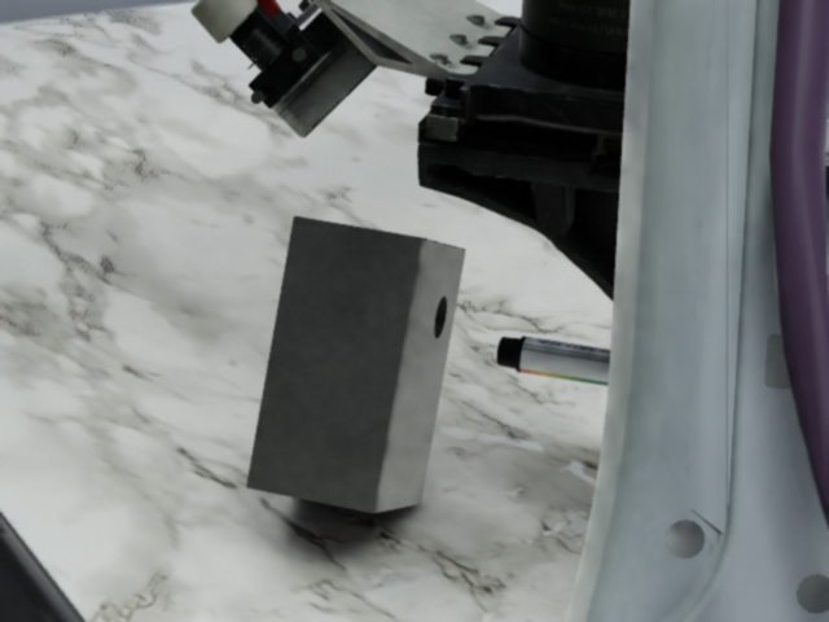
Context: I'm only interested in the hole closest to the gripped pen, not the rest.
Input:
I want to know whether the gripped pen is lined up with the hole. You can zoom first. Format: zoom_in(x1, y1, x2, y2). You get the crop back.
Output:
zoom_in(420, 230, 640, 450)
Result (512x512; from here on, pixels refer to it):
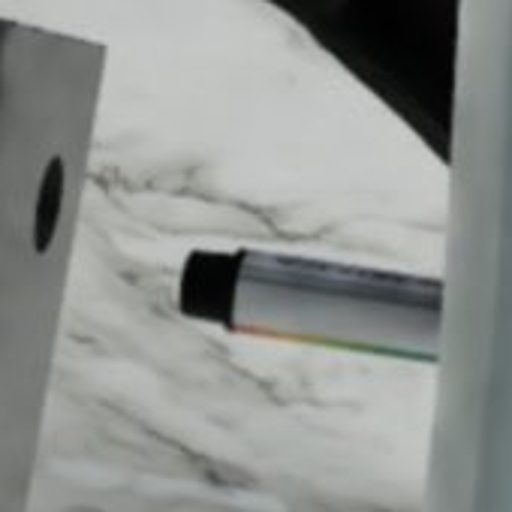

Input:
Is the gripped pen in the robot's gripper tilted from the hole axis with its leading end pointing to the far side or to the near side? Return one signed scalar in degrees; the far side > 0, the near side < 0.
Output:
0

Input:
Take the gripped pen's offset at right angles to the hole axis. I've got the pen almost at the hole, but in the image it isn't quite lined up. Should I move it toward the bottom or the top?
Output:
top

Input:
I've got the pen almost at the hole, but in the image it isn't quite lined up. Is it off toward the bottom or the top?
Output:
bottom

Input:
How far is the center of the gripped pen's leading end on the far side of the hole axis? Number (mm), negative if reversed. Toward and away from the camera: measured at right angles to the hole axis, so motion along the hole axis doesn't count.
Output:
3.1
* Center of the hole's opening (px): [48, 204]
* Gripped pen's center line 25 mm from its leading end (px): [375, 312]
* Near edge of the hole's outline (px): [37, 202]
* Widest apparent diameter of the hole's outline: 100 px
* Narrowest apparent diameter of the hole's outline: 23 px
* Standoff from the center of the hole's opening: 19.2 mm
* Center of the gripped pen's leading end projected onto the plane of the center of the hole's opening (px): [44, 256]
